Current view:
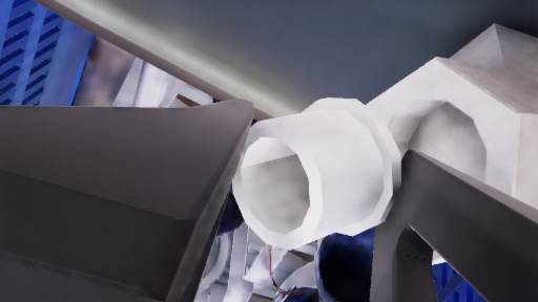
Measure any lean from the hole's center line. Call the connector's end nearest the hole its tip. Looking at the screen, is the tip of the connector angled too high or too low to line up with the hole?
Too high

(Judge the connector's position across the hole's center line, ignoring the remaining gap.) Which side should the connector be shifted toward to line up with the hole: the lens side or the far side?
the lens side

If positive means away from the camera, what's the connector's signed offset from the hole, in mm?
+3 mm
